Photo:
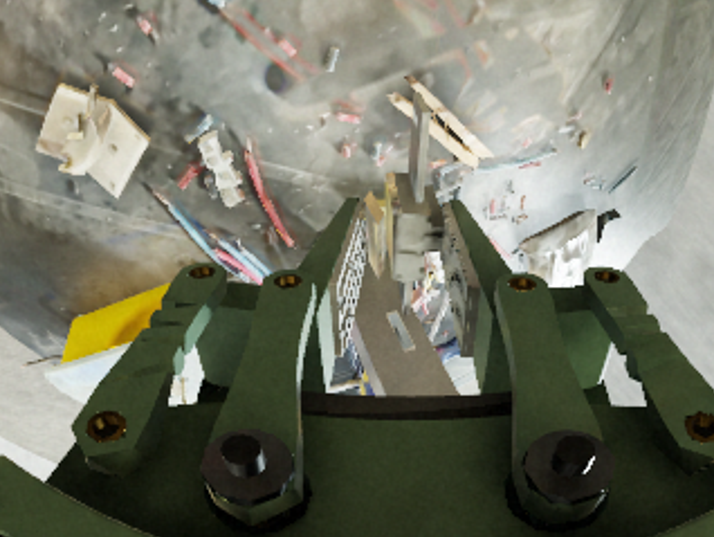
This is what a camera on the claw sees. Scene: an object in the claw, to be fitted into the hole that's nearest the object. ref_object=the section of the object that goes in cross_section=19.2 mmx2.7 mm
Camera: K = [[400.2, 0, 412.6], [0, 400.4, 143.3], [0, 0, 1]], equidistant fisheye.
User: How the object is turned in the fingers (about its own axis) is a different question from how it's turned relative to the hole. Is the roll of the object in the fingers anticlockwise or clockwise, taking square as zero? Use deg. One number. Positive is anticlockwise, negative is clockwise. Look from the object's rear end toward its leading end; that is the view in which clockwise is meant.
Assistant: +9

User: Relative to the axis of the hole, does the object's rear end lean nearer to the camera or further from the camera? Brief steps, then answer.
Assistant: Leading end at (403, 300)
50 mm back along its center line: (408, 217)
If it were straight, that would be at (409, 226)
The difference has a component of 8.9 px further from the camera
At about 1.78 px/mm, that's 8.9 / 1.78 = 5.0 mm
Its rear end leans asin(5.0 / 50) = 6° that way, so its leading end points nearer to the camera
So: Further

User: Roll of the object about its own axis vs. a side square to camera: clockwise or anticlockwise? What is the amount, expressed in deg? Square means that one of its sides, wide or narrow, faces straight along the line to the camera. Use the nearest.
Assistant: Anticlockwise, 12 degrees

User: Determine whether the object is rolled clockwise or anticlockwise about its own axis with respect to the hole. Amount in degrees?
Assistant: Clockwise, 14 degrees

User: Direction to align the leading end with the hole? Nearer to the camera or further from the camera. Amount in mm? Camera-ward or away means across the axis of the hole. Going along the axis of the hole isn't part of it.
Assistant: Nearer, 3.5 mm

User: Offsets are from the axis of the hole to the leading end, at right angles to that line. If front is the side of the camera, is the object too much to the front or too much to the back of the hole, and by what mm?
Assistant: Too much to the back, 3.5 mm.
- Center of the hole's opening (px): (400, 330)
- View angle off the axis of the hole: 31 degrees
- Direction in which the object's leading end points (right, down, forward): [-0.06, 0.89, 0.45]
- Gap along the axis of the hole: 22.8 mm
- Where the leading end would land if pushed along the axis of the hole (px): (401, 325)
